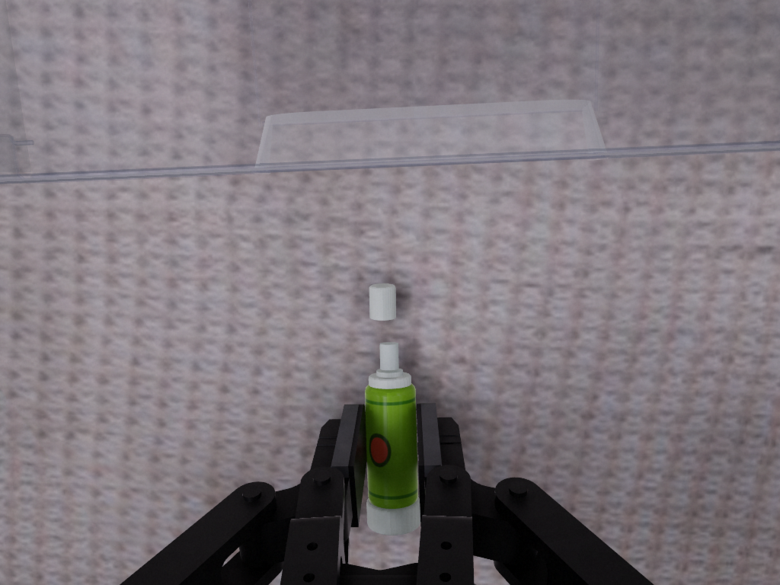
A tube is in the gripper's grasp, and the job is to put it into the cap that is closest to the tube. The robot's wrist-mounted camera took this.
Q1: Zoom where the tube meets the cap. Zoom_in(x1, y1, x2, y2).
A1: zoom_in(300, 260, 470, 430)
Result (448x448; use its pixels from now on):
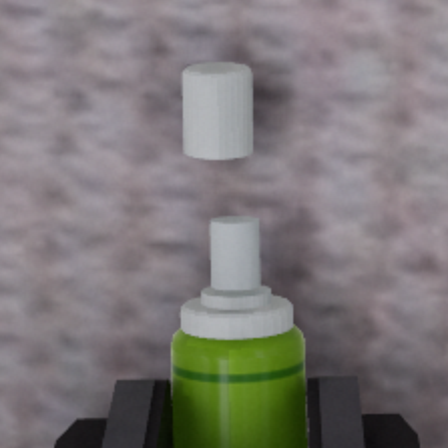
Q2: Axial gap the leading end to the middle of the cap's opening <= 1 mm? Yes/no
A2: no
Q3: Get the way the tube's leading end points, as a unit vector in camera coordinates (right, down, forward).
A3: [-0.03, -1.00, -0.07]
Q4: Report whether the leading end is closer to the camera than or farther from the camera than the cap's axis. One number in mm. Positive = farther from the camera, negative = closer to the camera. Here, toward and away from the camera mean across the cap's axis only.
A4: -5
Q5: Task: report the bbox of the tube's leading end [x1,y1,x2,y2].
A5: [209, 215, 259, 223]
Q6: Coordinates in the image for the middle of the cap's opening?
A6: (218, 151)
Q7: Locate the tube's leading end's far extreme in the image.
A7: (234, 215)
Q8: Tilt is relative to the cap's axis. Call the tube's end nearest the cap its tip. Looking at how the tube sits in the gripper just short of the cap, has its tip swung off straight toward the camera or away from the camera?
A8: Its tip has swung 7° away from the camera.
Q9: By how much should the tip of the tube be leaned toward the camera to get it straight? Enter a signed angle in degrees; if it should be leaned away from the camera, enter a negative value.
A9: 7°
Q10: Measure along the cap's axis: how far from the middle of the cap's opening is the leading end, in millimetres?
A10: 8 mm
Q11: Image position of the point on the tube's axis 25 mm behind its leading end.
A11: (239, 407)
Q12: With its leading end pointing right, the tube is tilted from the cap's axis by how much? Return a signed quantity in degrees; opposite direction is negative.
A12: -1
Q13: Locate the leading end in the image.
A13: (234, 219)
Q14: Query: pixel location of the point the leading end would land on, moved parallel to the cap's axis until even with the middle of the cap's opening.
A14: (233, 159)
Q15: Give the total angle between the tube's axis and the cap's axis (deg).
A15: 7°
